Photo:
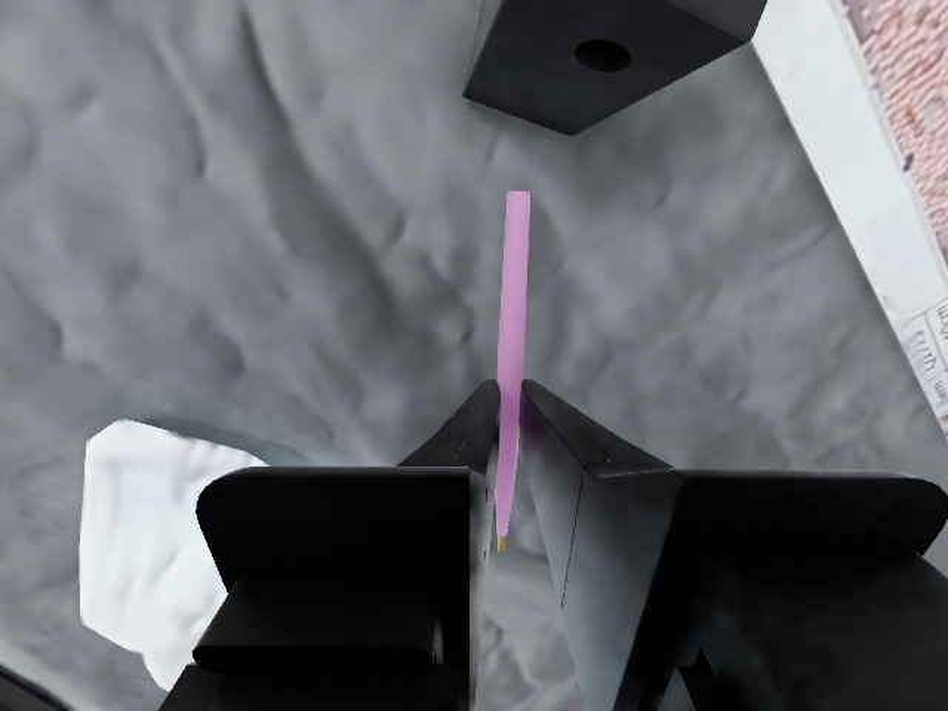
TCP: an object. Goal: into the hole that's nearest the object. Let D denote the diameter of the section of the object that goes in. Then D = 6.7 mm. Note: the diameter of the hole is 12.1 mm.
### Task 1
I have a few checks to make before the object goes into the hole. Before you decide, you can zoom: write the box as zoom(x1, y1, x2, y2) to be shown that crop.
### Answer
zoom(360, 0, 790, 430)
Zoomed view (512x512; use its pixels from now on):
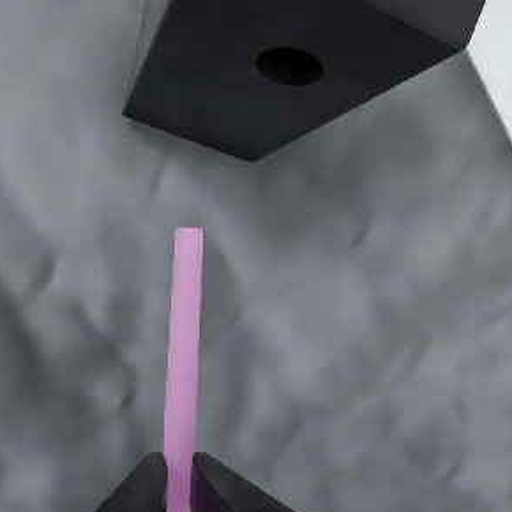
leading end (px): (189, 228)
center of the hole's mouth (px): (289, 67)
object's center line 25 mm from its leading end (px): (183, 353)
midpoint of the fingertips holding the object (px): (172, 471)
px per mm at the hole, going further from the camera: 3.2
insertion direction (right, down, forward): [0.25, -0.92, -0.29]
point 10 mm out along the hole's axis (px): (270, 130)
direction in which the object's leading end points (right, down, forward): [0.00, -0.91, -0.41]
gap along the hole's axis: 29.8 mm
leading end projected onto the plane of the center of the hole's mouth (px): (237, 49)

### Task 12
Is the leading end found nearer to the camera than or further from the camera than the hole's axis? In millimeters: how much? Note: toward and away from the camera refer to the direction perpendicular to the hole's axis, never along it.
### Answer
nearer, 1.9 mm

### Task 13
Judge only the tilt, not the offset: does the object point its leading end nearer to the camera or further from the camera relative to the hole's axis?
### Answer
nearer

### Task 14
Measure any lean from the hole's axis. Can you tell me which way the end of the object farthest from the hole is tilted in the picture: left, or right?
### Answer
Right
